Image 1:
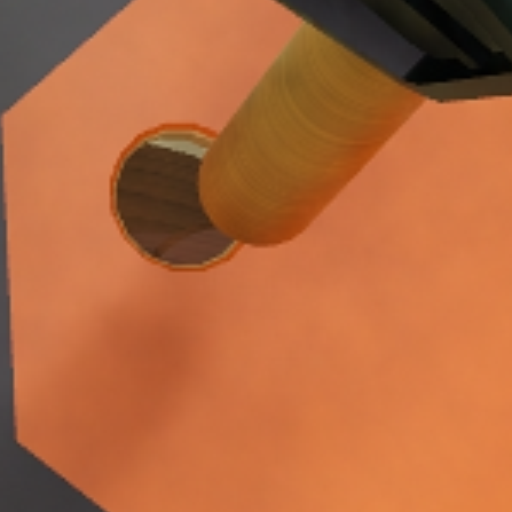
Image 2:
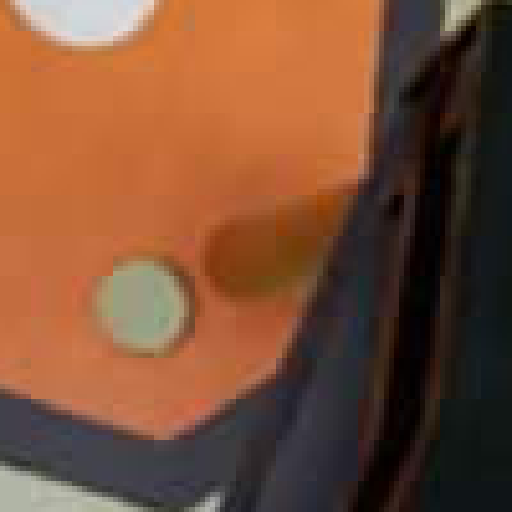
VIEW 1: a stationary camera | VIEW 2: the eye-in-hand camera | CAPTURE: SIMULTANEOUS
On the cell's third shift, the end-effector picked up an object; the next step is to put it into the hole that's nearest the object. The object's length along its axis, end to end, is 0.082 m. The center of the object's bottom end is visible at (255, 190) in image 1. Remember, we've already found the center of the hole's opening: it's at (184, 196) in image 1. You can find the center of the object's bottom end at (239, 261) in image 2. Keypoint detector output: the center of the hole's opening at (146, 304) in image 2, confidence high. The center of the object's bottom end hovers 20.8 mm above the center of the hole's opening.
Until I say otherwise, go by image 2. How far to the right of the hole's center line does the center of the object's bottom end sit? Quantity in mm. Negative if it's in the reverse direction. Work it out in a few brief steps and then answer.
Leading end at (239, 261), hole at (146, 304)
Gap along the axis ≈ 20.8 mm
Pushed straight in, it lands at (188, 290)
Its miss has a component of 42.5 px to the right
Scale that way ≈ 9.71 px/mm
Offset = 42.5 / 9.71 = 4.4 mm
=> 4.4
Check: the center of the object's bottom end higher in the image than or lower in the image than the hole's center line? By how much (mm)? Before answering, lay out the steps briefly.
Leading end at (239, 261), hole at (146, 304)
Gap along the axis ≈ 20.8 mm
Pushed straight in, it lands at (188, 290)
Its miss has a component of 15.6 px toward the top of the picture
Scale that way ≈ 9.85 px/mm
Offset = 15.6 / 9.85 = 1.6 mm
=> higher, 1.6 mm
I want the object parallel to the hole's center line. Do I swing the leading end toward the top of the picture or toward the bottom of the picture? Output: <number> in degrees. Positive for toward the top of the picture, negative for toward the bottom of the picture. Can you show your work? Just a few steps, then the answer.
Leading end at (239, 261)
20 mm back along its center line: (308, 244)
If it were straight, that would be at (298, 228)
The difference has a component of 16.0 px toward the bottom of the picture
At about 11.79 px/mm, that's 16.0 / 11.79 = 1.4 mm
Its back end leans asin(1.4 / 20) = 4° that way, so its leading end points toward the top of the picture
=> -4
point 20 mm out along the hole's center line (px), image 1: (263, 124)
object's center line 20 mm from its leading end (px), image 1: (321, 111)
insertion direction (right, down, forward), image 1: [-0.21, 0.23, 0.95]
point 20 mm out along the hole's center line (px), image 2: (191, 278)
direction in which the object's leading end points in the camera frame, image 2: [-0.30, 0.06, 0.95]
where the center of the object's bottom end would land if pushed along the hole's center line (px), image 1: (173, 260)
